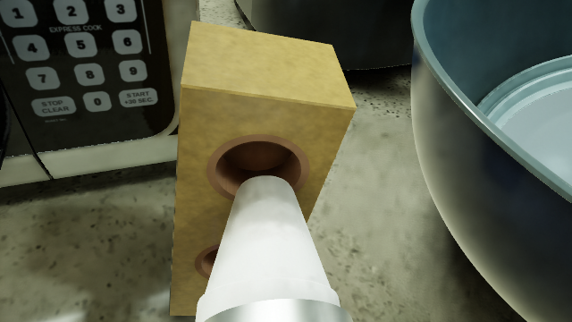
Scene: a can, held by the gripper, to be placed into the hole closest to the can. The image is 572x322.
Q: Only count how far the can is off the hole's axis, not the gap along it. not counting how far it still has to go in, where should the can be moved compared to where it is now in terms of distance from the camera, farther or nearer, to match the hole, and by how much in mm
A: nearer, 3.7 mm

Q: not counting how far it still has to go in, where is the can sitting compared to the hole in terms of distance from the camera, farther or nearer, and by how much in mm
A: farther, 3.7 mm

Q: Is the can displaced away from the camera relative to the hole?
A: Yes

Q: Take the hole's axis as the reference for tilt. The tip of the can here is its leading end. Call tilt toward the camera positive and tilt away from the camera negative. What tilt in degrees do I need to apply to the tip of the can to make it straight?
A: -3°

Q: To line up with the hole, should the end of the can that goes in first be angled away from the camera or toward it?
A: away

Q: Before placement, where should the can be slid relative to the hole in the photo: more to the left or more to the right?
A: It should be slid more to the left.

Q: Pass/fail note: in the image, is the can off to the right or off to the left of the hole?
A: Off to the right

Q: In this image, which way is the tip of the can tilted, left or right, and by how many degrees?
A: Right, 2 degrees

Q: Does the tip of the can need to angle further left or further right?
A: Further left

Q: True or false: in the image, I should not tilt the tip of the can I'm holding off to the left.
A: False
